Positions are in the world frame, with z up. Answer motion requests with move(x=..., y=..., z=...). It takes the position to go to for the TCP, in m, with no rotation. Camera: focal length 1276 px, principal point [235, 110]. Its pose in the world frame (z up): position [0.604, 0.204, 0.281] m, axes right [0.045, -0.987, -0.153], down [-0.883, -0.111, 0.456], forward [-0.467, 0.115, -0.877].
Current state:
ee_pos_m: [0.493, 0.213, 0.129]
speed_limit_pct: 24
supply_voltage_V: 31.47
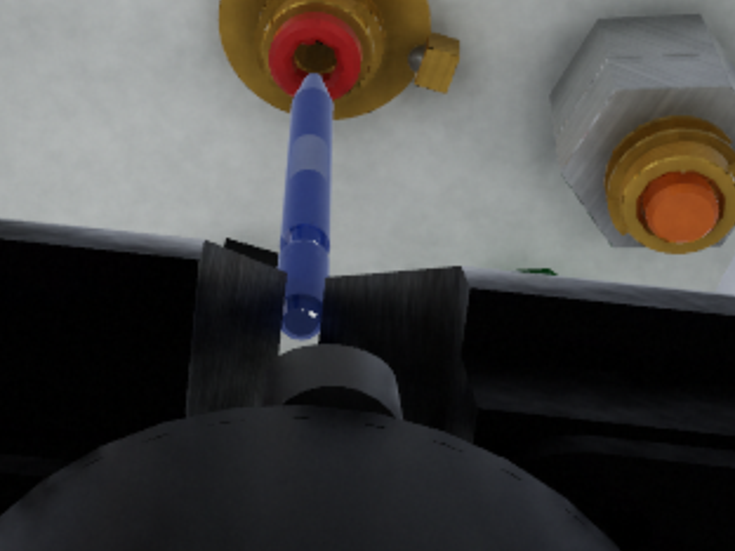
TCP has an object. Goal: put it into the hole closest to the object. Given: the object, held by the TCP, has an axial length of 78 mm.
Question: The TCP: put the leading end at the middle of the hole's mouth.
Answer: move(x=0.495, y=0.213, z=0.127)
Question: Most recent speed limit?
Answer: 24%
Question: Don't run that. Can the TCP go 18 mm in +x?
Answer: move(x=0.511, y=0.213, z=0.129)
